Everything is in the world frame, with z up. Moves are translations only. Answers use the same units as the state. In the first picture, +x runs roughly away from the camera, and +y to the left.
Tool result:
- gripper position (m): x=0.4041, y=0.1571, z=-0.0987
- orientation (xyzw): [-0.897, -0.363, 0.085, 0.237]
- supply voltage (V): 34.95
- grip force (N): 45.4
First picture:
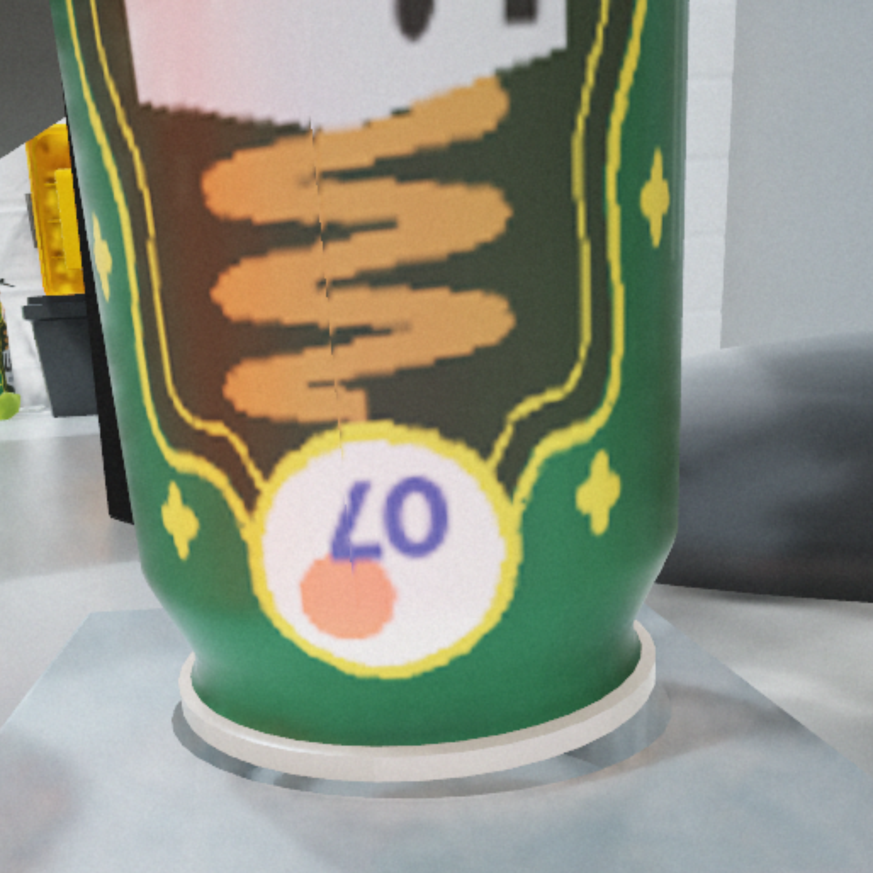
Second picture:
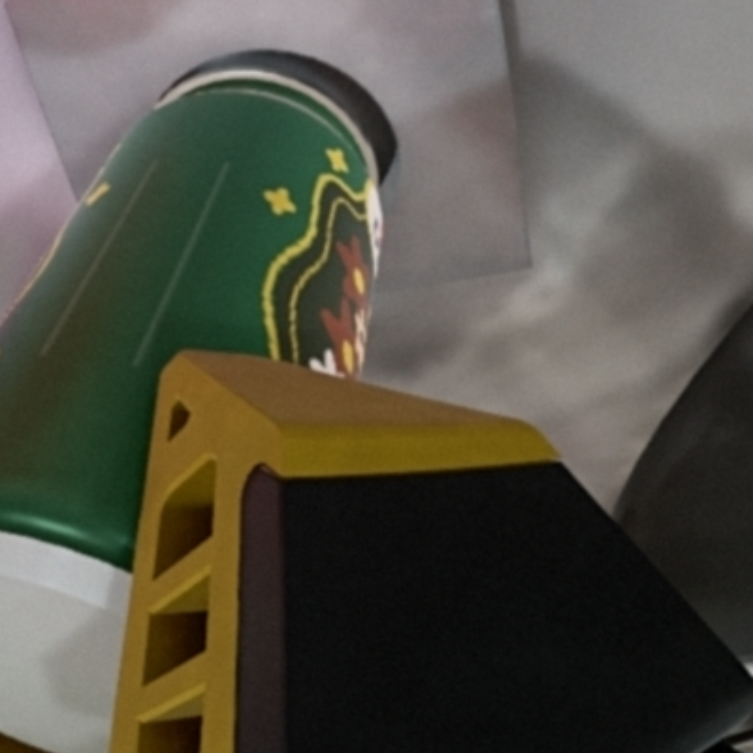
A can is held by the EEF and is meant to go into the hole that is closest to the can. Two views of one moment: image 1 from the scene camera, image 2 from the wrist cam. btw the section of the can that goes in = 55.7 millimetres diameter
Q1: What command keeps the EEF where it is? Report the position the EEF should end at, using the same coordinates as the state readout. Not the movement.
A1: x=0.4041, y=0.1571, z=-0.0987
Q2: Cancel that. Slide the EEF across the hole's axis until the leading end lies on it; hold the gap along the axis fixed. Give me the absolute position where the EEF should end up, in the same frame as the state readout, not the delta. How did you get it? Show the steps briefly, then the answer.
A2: Now at x=0.4041, y=0.1571, z=-0.0987
Move by x=0.0025, y=-0.0005, z=0.0000
x: 0.4041 + 0.0025 = 0.4066
y: 0.1571 - 0.0005 = 0.1566
z: -0.0987 + 0.0000 = -0.0987
Answer: x=0.4066, y=0.1566, z=-0.0987
